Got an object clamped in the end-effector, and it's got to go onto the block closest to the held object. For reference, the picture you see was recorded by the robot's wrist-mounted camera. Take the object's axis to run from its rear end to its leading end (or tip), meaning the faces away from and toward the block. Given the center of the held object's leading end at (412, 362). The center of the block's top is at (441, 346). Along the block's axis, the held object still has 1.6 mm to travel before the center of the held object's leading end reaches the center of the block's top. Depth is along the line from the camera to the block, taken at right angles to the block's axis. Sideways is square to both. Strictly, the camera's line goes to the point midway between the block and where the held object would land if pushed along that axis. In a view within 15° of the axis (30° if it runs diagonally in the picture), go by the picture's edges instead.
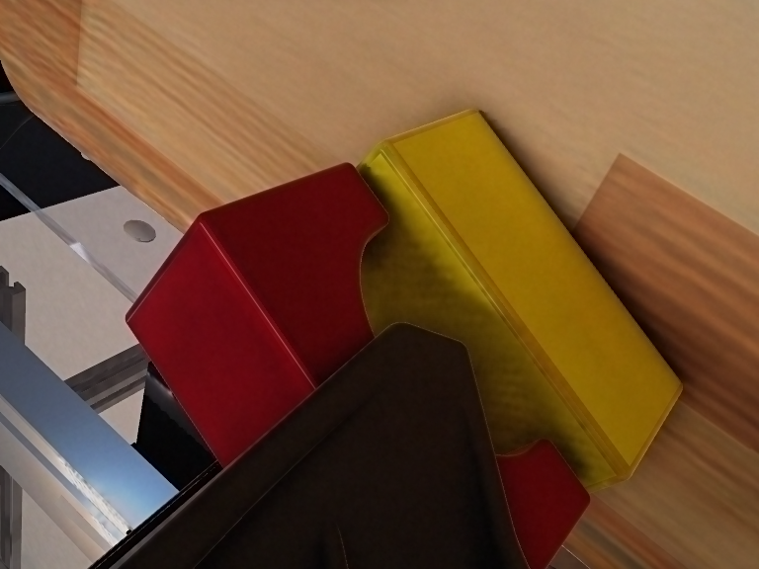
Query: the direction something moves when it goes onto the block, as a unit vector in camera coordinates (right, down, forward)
[0.58, -0.35, 0.73]
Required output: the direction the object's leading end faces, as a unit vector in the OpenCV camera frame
[0.60, -0.35, 0.73]
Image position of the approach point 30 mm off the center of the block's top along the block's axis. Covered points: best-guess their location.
(317, 446)
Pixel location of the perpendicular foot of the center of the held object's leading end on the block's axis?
(436, 351)
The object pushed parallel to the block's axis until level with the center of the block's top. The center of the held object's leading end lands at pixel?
(417, 358)
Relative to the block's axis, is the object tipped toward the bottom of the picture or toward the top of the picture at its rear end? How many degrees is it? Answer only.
up, 1 degree
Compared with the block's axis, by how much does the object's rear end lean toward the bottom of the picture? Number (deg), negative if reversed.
-1
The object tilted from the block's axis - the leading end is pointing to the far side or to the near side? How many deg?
0 degrees
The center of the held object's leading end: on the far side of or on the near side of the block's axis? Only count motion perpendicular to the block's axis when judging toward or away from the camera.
far side
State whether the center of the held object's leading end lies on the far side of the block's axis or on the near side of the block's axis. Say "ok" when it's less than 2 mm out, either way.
far side
